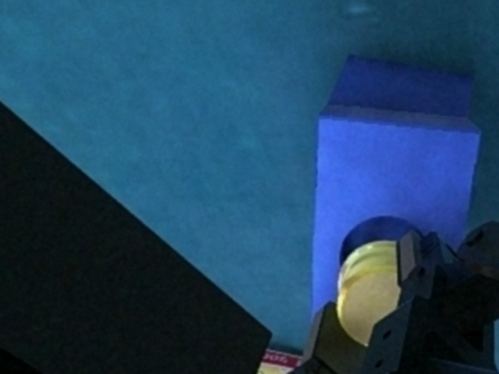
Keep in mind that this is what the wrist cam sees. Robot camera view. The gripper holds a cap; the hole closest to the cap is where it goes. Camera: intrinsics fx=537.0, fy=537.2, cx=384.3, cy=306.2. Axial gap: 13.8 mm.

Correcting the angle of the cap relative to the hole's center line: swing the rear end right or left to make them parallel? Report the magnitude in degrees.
right, 1°
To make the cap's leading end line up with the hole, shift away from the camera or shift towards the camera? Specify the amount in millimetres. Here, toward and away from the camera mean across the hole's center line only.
towards, 3.7 mm
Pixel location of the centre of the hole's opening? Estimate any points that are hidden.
(384, 259)
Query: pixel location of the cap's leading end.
(384, 283)
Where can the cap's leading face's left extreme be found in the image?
(338, 282)
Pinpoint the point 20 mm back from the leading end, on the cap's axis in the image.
(383, 308)
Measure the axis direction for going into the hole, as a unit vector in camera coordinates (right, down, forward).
[0.00, -0.45, 0.89]
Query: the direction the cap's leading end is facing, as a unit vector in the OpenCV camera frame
[0.01, -0.45, 0.89]
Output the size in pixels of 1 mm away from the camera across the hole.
2.4
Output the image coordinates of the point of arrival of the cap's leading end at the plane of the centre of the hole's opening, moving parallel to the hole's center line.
(384, 268)
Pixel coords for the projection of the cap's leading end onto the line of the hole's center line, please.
(384, 273)
